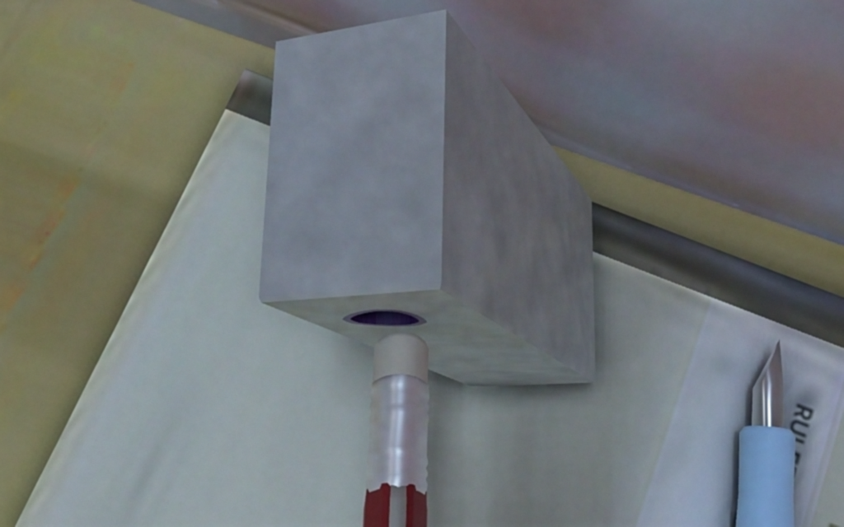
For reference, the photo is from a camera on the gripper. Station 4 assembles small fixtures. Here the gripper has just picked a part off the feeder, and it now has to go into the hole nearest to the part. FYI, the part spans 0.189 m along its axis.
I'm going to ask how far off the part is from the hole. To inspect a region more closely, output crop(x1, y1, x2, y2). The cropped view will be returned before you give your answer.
crop(260, 267, 520, 527)
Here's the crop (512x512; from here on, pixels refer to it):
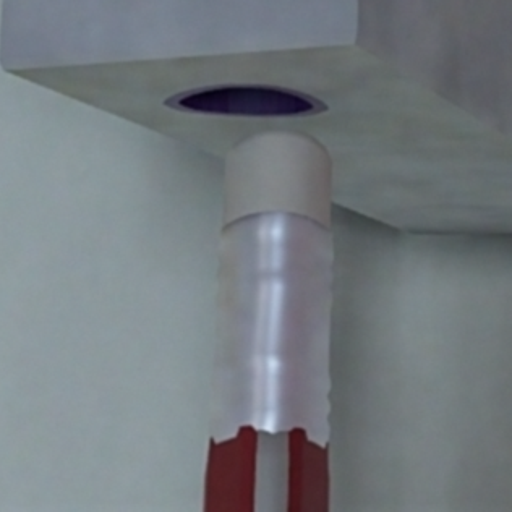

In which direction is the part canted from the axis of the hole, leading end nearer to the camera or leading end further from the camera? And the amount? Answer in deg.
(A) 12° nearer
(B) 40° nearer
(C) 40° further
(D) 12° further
D

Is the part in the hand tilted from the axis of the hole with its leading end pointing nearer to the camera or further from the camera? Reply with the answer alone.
Further

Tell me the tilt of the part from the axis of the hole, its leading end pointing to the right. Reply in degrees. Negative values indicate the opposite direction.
0

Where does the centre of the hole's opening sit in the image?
[246, 102]

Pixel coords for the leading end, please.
[279, 144]

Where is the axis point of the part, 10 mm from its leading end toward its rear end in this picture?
[274, 296]

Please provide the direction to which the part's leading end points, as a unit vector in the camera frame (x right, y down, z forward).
[0.02, -0.89, 0.45]

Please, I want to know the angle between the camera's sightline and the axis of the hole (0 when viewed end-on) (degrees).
78

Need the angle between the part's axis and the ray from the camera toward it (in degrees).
67

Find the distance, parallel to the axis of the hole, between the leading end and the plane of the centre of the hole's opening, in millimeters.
2.7 mm

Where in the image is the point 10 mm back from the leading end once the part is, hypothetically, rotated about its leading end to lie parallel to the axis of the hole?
[275, 304]

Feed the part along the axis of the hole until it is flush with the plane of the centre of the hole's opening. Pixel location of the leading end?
[280, 103]
